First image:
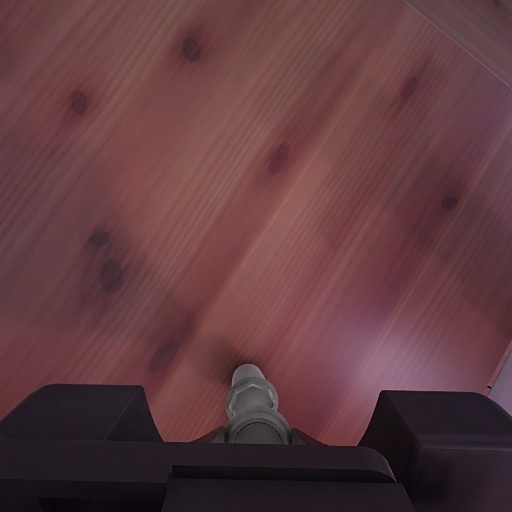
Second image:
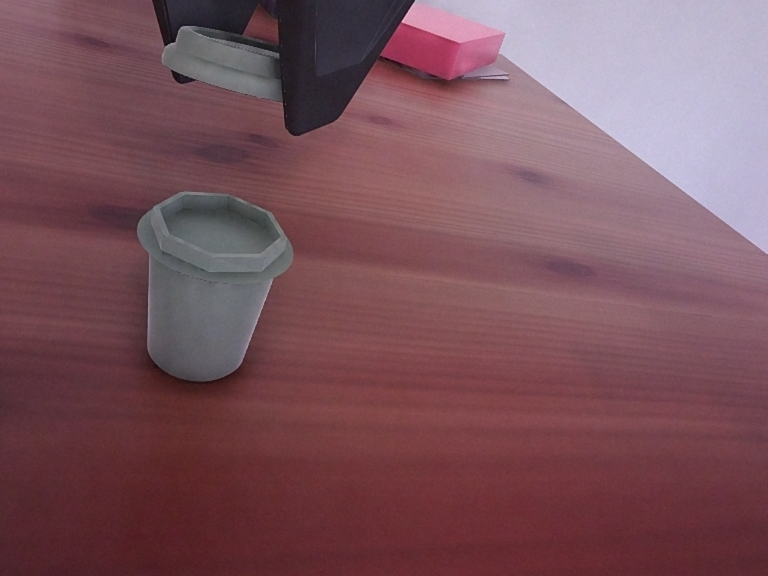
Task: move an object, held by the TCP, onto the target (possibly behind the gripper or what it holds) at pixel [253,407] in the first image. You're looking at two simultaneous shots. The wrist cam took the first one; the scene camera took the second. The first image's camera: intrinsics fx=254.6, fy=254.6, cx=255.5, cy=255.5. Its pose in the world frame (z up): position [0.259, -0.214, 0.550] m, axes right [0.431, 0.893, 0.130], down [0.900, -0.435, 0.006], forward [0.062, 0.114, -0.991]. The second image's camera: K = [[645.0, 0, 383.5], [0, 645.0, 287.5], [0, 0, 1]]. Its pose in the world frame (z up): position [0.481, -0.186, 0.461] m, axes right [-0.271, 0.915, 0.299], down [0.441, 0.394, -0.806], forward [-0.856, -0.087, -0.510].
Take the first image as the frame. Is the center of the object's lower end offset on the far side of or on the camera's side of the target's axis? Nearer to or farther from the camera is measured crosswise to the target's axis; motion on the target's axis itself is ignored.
Camera's side
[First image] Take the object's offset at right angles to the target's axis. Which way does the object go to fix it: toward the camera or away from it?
Away from the camera, 2.2 mm.
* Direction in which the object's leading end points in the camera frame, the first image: [0.01, 0.08, 1.00]
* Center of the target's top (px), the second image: [221, 223]
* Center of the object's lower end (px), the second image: [252, 82]
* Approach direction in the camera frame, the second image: [-0.30, 0.81, 0.51]
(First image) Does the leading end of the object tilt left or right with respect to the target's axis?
Right
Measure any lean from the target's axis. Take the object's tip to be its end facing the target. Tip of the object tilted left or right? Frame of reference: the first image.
Right
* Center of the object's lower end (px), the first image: [258, 440]
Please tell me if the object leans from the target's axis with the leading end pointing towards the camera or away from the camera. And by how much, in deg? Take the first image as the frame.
6.6° away
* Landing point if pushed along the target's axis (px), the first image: [251, 404]
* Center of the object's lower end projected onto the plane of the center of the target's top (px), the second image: [225, 219]
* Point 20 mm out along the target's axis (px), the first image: [257, 427]
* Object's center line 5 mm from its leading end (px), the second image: [257, 57]
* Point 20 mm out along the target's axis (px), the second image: [237, 142]
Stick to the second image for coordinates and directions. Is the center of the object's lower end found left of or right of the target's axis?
Right
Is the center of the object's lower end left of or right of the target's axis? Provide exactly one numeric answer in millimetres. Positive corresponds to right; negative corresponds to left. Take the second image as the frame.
0.6
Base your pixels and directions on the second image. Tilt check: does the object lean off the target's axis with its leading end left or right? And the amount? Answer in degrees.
1.4° right
